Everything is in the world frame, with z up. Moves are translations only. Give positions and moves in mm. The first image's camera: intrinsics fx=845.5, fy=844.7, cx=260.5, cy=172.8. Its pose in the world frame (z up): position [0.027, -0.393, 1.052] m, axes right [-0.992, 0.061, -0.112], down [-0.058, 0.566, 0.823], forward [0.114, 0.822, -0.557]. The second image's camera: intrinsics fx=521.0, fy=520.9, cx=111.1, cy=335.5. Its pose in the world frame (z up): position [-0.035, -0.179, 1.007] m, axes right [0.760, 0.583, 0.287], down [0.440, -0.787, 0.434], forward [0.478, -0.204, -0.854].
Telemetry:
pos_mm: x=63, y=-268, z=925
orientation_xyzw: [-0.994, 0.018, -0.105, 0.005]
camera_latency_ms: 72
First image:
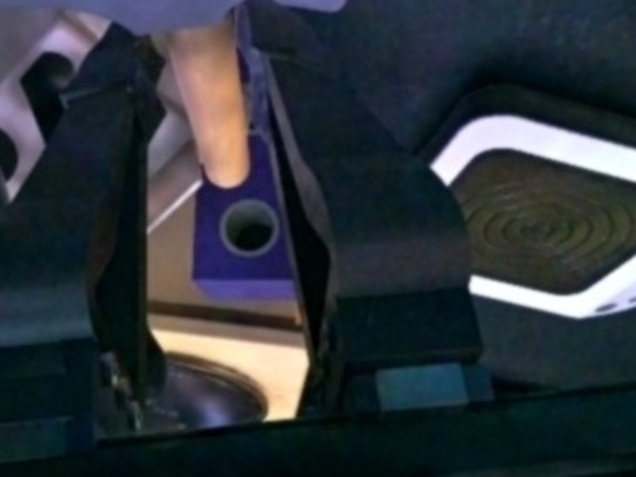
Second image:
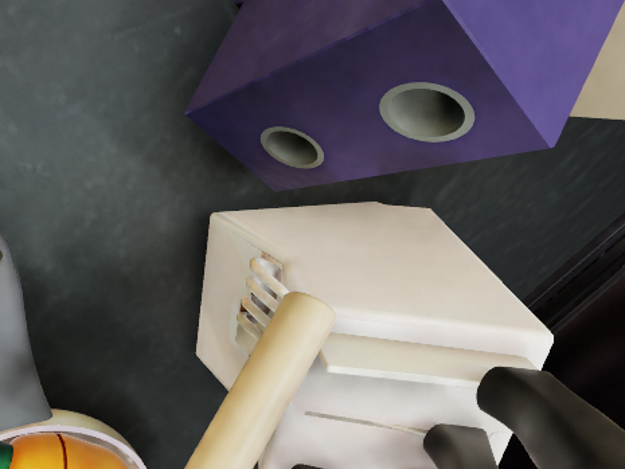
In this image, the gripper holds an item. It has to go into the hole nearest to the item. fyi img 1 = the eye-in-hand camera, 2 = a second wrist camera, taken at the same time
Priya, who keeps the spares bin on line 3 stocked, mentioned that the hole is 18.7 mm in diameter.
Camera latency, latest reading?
72 ms

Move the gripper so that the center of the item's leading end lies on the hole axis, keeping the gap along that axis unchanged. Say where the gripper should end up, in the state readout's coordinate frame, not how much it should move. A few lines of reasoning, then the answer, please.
Now at x=63, y=-268, z=925
Move by x=-2, y=2, z=6
x: 63 - 2 = 61
y: -268 + 2 = -266
z: 925 + 6 = 931
Final answer: x=61, y=-266, z=931

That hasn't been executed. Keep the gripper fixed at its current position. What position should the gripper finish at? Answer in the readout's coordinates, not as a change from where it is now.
x=63, y=-268, z=925
